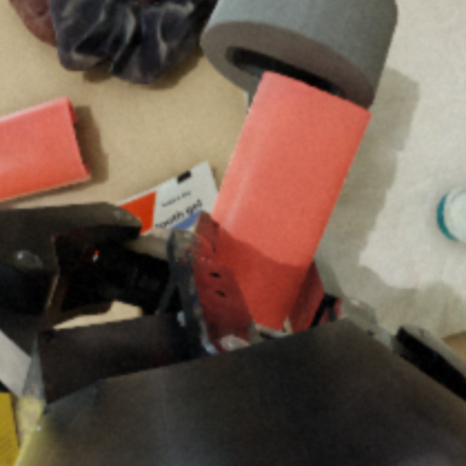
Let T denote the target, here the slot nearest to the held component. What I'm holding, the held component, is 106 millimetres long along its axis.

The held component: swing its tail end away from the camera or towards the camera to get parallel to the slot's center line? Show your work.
If it were straight, the held component would be seen about 67° from end-on
It's seen about 73° from end-on
Its tail end leans 73 - 67 = 6° away from the camera, so its leading end points towards the camera
Final answer: towards
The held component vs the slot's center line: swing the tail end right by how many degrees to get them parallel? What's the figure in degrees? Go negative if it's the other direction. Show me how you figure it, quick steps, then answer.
Leading end at (317, 95)
50 mm back along its center line: (266, 224)
If it were straight, that would be at (270, 224)
The difference has a component of 3.5 px left
At about 2.92 px/mm, that's 3.5 / 2.92 = 1.2 mm
Its tail end leans asin(1.2 / 50) = 1° that way, so its leading end points right
Final answer: +1
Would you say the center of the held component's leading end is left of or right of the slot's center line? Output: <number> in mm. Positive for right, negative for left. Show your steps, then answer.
Leading end at (317, 95), slot at (284, 75)
Gap along the axis ≈ 4.6 mm
Pushed straight in, it lands at (321, 84)
Its miss has a component of 37.5 px right
Scale that way ≈ 2.7 px/mm
Offset = 37.5 / 2.7 = 13.9 mm
Final answer: +13.9
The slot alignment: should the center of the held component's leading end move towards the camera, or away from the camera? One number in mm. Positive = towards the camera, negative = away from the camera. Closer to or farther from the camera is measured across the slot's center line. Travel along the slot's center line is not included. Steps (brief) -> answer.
Leading end at (317, 95), slot at (284, 75)
Gap along the axis ≈ 4.6 mm
Pushed straight in, it lands at (321, 84)
Its miss has a component of 4.8 px towards the camera
Scale that way ≈ 1.11 px/mm
Offset = 4.8 / 1.11 = 4.3 mm
Final answer: -4.3
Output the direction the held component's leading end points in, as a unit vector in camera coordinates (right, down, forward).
[0.37, -0.91, 0.16]
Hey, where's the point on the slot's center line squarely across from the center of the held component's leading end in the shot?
(280, 86)
